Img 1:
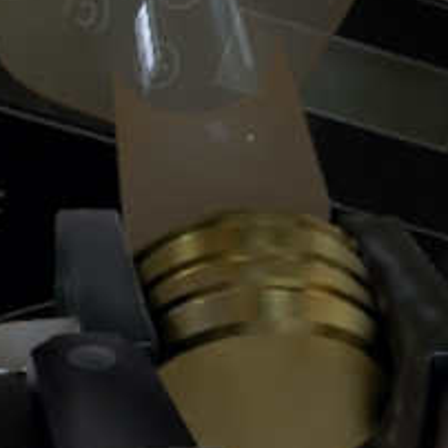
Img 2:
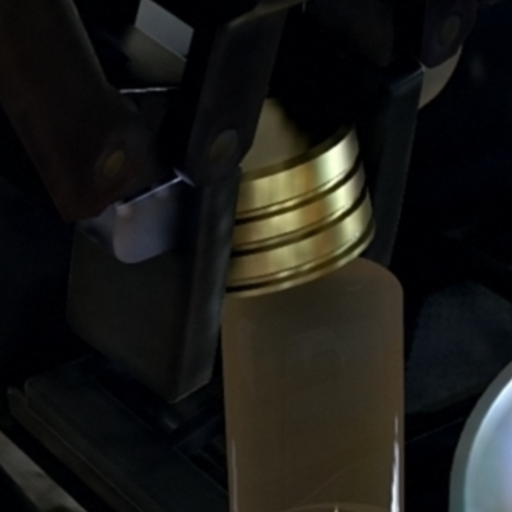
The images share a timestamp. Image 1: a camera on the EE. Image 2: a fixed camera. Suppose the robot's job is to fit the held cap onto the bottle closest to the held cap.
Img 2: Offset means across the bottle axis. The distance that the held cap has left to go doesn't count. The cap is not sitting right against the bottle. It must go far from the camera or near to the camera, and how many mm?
Near to the camera, by 4 mm.
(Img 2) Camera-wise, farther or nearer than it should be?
Farther
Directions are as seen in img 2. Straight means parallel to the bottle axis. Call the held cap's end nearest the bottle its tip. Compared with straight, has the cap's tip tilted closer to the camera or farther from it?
Closer to the camera.
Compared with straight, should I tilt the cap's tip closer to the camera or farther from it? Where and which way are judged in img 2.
Farther from the camera.
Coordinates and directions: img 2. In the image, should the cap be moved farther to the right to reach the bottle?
Yes
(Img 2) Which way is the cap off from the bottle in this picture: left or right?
left
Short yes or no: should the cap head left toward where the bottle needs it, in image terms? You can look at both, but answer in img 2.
No
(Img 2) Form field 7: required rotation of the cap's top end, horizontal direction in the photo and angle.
Right, 10°
